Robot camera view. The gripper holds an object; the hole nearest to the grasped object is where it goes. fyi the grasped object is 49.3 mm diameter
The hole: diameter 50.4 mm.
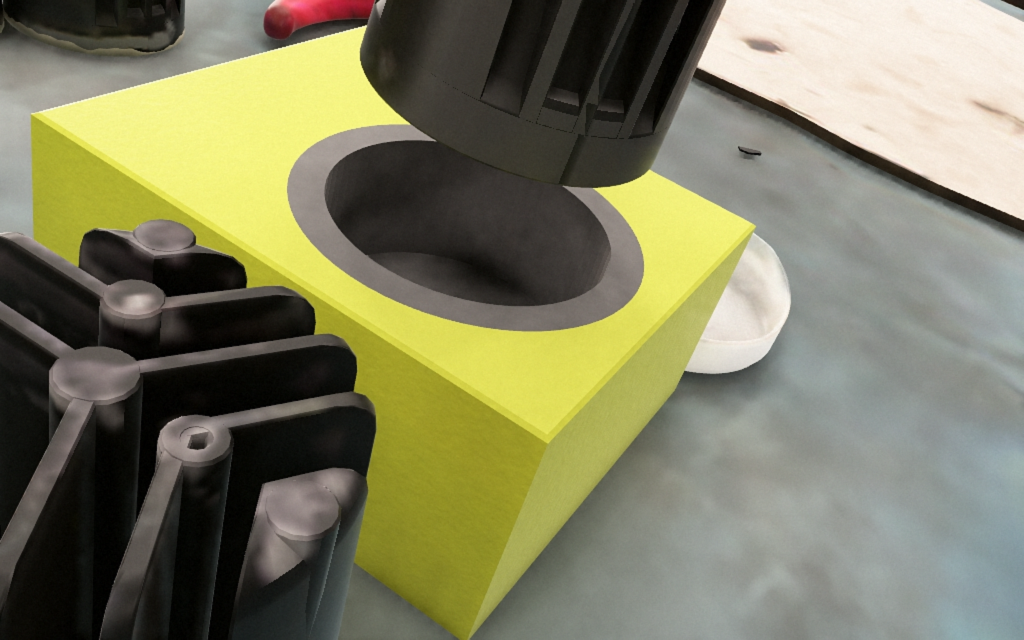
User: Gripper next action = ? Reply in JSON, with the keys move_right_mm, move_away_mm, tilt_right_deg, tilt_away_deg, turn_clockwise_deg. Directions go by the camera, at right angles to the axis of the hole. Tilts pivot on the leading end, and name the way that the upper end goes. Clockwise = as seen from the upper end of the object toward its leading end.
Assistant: {"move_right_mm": -0.9, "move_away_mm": 0.0, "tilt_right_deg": -4, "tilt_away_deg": 1, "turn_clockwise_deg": 0}
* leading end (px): (511, 98)
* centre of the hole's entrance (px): (471, 214)
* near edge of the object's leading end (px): (491, 168)
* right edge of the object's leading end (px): (654, 153)
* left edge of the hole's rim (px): (329, 172)
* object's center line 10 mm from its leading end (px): (533, 40)
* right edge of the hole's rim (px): (611, 256)
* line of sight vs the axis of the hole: 60 degrees
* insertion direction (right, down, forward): [-0.27, 0.77, 0.58]
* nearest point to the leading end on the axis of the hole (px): (506, 96)
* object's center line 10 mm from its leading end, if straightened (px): (529, 39)
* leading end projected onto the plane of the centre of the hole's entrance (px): (477, 216)
